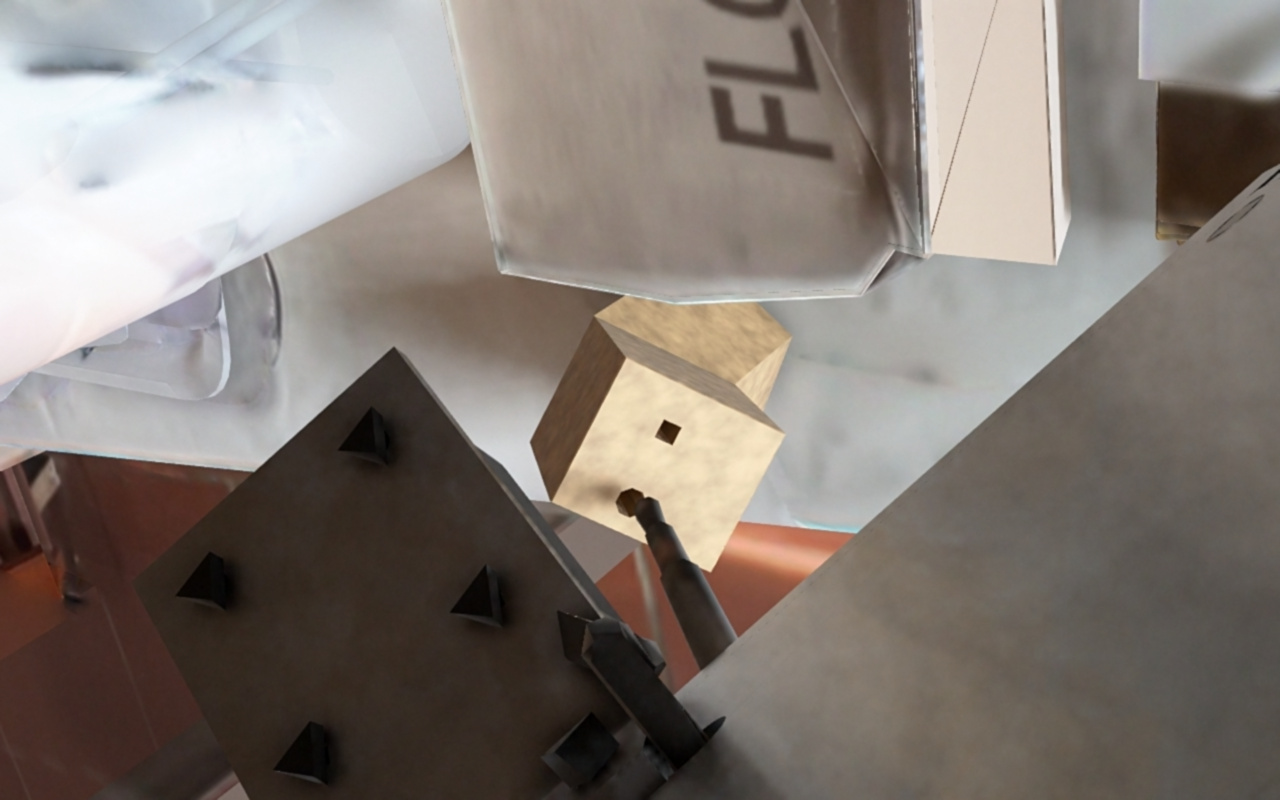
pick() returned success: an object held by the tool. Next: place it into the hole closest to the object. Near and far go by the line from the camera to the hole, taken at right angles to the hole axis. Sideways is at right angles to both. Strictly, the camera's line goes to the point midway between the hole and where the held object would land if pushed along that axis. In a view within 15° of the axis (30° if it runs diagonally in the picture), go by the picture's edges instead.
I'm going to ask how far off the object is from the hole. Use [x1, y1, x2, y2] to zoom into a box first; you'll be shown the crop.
[570, 460, 680, 570]
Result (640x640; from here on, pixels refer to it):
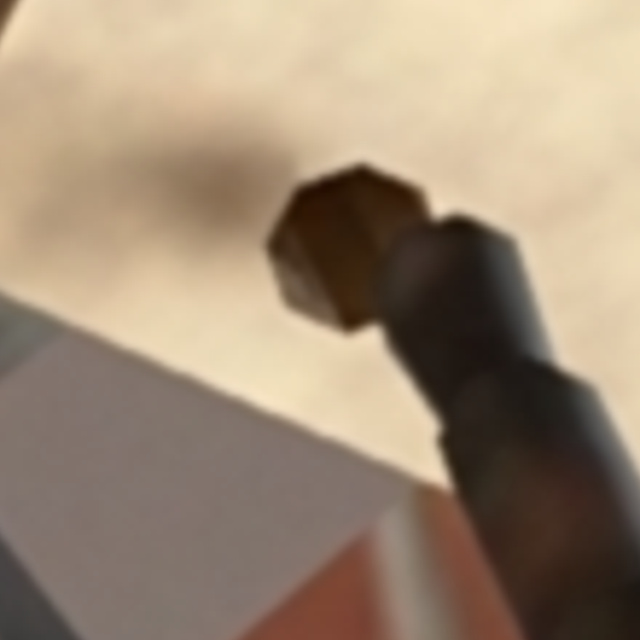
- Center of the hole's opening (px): x=354, y=249
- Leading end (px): x=446, y=284
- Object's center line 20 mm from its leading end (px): x=524, y=442
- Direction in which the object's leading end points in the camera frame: [-0.15, -0.23, 0.96]
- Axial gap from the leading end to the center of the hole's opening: 12.6 mm
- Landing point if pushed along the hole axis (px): x=393, y=189
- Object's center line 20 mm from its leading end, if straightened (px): x=539, y=451
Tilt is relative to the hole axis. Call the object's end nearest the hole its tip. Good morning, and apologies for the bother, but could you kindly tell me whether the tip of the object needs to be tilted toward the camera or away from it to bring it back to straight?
Toward
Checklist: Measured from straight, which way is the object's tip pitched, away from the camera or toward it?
The tip is pitched 2° away from the camera.
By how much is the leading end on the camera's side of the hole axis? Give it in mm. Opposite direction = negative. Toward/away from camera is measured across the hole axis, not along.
1.5
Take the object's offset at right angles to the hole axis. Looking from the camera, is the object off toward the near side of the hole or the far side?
Near side
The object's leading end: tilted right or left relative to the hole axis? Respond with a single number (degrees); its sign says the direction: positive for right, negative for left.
1
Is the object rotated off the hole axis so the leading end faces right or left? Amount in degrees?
Right, 1°
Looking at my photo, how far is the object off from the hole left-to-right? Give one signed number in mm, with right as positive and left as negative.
+2.7 mm
